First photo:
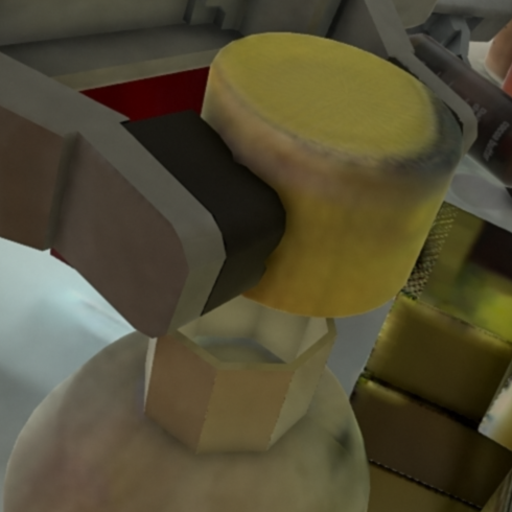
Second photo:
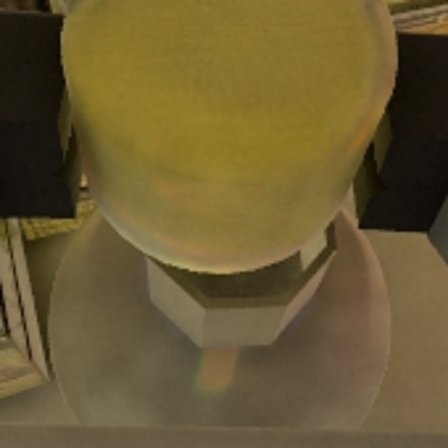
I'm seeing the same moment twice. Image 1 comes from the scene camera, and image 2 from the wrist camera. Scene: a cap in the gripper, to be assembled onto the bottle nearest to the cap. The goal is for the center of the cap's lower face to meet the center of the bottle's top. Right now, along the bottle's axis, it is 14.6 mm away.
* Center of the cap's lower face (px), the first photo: (302, 239)
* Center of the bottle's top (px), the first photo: (250, 305)
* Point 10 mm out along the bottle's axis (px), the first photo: (263, 259)
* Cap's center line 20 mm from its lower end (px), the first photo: (338, 128)
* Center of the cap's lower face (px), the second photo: (219, 147)
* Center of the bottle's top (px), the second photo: (240, 215)
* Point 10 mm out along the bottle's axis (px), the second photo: (245, 185)
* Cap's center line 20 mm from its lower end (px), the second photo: (229, 54)
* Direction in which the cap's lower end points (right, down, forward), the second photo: [-0.08, 0.53, 0.84]
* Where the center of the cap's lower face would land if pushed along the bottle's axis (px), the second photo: (214, 194)
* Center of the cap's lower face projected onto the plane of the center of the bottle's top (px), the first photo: (281, 306)
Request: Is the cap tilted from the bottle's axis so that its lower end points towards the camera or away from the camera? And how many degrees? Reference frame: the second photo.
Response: Towards, 1 degree
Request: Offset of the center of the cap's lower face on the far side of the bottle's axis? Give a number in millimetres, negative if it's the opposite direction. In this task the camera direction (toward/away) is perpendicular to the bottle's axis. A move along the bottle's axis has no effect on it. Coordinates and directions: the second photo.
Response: 2.6
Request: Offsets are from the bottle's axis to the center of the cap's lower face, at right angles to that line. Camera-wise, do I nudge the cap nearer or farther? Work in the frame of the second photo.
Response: nearer
